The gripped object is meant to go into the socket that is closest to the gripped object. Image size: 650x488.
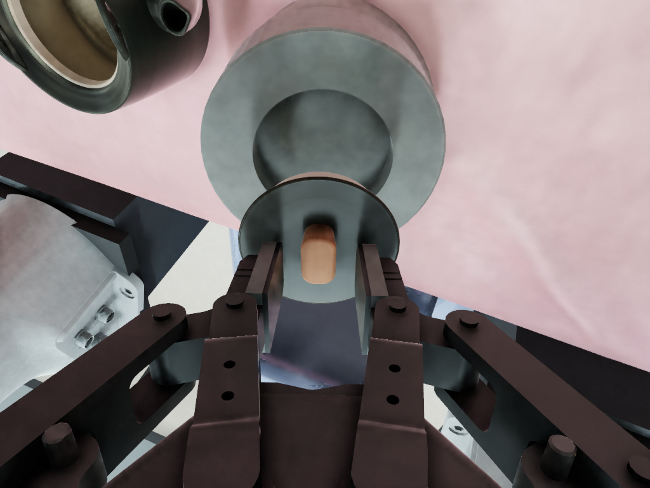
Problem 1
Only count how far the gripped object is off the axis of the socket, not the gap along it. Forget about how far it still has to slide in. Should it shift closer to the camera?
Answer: Yes
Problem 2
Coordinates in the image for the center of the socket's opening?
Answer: (322, 158)
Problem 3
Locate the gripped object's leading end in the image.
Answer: (319, 226)
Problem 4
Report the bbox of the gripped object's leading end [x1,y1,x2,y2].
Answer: [256, 170, 383, 272]
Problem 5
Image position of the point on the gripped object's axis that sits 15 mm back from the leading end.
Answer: (318, 250)
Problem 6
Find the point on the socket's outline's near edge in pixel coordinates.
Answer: (326, 89)
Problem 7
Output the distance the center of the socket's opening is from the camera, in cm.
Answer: 20.1 cm
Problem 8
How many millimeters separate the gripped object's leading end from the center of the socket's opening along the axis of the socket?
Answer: 32.4 mm
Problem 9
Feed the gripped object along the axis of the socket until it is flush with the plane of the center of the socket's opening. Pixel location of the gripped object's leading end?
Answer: (321, 183)
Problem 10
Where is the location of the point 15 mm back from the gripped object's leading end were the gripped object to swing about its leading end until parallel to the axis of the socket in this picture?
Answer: (318, 250)
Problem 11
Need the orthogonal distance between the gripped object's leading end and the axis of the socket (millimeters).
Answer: 12.5
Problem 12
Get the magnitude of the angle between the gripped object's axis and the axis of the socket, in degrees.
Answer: 1
